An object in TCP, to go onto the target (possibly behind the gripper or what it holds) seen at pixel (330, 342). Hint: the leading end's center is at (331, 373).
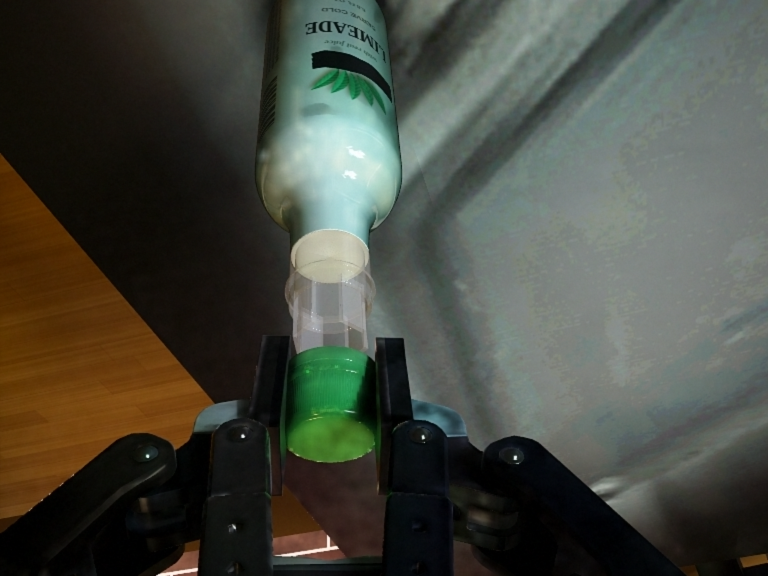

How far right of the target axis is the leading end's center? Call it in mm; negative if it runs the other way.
0.0
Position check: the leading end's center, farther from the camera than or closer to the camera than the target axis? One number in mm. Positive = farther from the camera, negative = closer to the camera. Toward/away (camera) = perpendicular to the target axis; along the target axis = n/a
2.0
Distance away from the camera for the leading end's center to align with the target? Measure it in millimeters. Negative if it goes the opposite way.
-2.0
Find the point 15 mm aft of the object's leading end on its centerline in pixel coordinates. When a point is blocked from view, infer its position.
(331, 423)
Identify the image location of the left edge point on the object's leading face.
(282, 374)
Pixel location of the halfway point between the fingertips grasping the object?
(332, 365)
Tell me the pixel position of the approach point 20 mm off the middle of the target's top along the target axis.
(331, 406)
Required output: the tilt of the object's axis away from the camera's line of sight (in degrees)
55 degrees
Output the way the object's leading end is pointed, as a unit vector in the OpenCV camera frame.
[-0.05, -0.75, 0.66]
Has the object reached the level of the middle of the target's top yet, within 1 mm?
No
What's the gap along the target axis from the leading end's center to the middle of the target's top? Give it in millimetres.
8.8 mm
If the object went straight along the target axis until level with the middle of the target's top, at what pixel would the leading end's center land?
(331, 347)
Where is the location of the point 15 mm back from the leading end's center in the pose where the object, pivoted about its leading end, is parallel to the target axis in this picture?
(331, 423)
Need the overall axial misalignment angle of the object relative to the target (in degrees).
1 degree
